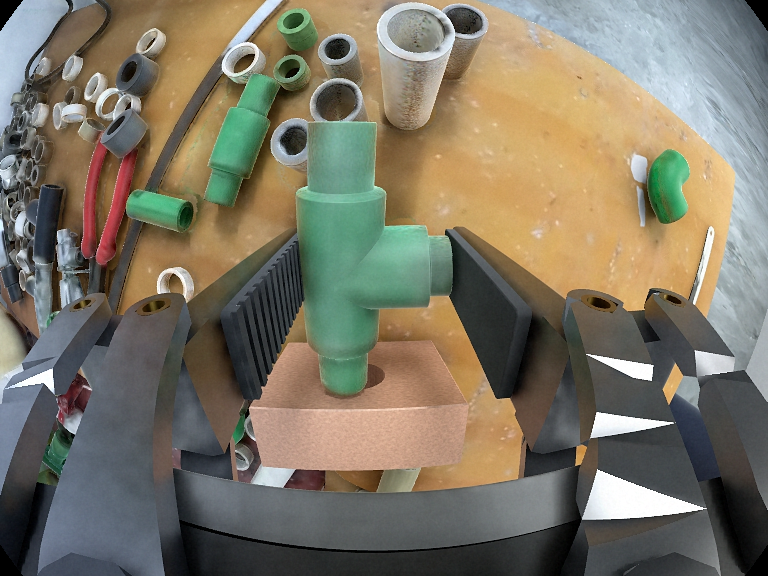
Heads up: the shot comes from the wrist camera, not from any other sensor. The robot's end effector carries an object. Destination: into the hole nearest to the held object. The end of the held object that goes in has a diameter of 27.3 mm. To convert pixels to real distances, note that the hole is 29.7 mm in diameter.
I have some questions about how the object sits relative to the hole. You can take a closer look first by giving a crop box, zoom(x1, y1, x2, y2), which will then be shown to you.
zoom(190, 50, 600, 460)
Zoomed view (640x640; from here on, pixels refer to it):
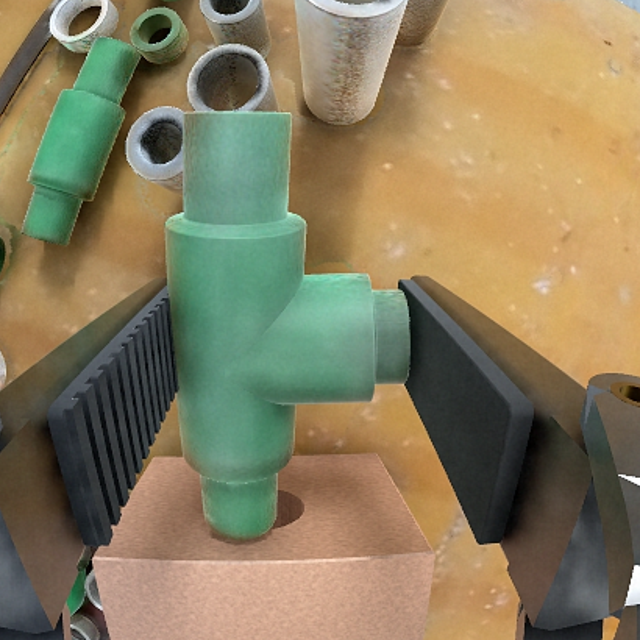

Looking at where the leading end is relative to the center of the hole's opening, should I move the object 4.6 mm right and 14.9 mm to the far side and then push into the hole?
No. Tilt the object's back end 20° to the far side, pivoting on its leading end. Then make that move, and guide it straight in.
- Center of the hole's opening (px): (255, 507)
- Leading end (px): (240, 514)
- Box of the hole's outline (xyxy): [207, 487, 304, 531]
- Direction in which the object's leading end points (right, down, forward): [-0.04, 0.86, 0.50]
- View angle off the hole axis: 64°
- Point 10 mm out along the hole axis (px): (254, 477)
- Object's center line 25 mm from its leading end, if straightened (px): (236, 427)
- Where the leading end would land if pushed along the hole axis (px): (241, 531)
